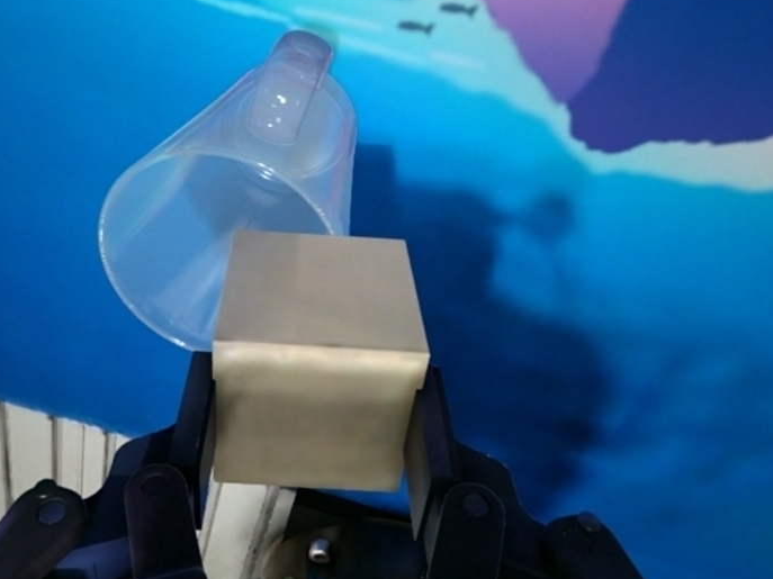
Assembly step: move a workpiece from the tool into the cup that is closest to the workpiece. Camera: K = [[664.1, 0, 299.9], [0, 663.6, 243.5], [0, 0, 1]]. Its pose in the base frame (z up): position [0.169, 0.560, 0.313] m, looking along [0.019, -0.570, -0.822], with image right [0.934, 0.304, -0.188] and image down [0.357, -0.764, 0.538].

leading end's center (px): [313, 301]
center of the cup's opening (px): [218, 266]
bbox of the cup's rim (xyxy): [102, 155, 338, 357]
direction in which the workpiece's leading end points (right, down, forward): [0.02, -0.55, 0.84]
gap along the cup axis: 20.9 mm
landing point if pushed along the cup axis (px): [324, 264]
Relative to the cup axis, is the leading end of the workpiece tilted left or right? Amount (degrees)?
left, 9 degrees
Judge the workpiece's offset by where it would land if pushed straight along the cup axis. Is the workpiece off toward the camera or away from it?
toward
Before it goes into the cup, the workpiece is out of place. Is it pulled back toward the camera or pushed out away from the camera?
Pulled back
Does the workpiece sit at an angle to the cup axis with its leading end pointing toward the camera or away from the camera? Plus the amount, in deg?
away, 3 degrees
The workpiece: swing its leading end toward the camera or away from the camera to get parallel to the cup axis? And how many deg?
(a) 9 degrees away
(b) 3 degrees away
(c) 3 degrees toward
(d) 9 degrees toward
c
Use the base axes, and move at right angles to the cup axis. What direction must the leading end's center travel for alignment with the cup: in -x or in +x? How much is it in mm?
-x, 33.9 mm
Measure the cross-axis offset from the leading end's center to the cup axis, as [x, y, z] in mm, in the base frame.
[-33.9, -17.2, 0.0]
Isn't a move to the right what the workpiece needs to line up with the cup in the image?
No
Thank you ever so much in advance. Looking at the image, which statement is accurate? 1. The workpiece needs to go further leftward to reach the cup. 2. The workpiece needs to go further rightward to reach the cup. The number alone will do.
1
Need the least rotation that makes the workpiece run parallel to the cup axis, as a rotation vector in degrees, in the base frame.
[3, -9, 0]
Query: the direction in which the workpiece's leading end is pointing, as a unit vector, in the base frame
[-0.16, -0.05, -0.99]
